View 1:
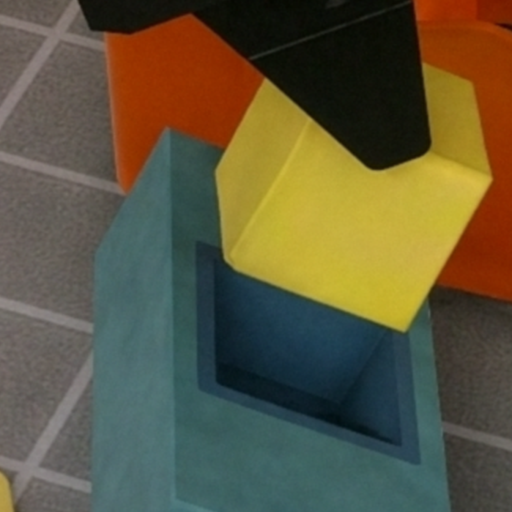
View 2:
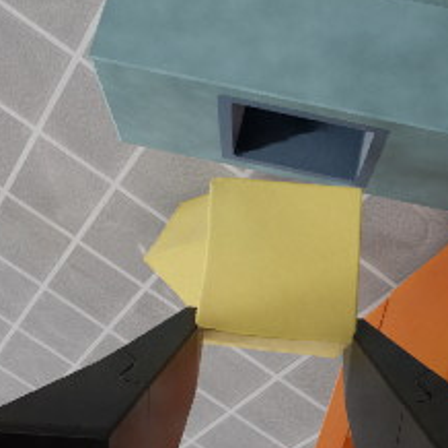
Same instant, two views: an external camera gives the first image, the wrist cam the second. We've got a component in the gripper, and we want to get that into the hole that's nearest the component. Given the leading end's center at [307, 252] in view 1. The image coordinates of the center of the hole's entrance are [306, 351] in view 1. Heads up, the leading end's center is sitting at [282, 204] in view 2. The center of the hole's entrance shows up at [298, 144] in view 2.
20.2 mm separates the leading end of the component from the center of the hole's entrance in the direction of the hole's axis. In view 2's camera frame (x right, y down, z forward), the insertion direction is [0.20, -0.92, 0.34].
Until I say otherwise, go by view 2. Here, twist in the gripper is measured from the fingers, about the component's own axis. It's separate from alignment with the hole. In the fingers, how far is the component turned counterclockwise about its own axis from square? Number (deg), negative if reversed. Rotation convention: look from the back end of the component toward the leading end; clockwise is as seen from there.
-2

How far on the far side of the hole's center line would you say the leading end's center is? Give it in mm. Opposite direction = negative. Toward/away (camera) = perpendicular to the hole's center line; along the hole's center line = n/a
-9.5

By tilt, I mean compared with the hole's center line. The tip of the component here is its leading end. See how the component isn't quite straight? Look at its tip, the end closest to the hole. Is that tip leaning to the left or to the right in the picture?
Left
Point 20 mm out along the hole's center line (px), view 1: [356, 269]
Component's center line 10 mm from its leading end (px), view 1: [332, 205]
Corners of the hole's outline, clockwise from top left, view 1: [211, 256], [391, 321], [403, 449], [215, 383]
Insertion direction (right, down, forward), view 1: [-0.45, 0.72, 0.52]
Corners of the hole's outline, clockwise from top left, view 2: [230, 102], [375, 132], [356, 181], [232, 155]
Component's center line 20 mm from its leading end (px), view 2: [277, 284]
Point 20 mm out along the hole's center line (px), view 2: [283, 215]
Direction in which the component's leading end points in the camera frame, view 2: [0.06, -0.94, 0.35]
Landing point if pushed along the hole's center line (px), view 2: [298, 130]
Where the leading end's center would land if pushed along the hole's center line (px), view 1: [257, 336]

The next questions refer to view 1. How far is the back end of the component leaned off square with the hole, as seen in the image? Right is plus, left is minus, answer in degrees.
-3°

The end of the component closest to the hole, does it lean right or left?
It leans right.
